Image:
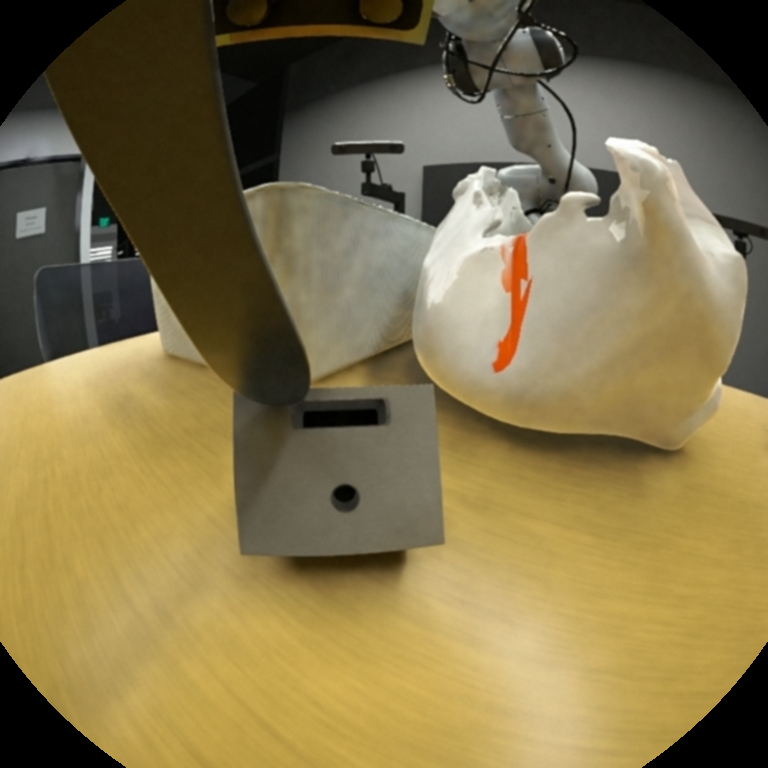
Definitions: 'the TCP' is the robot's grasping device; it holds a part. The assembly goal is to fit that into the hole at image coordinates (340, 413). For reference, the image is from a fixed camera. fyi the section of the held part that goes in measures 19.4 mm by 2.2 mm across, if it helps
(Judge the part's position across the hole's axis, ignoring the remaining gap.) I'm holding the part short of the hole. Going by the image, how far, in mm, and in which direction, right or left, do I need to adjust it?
16 mm, right

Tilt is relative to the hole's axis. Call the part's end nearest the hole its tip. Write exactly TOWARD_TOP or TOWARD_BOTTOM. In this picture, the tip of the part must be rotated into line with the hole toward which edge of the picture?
TOWARD_TOP

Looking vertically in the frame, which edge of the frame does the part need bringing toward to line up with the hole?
The bottom edge
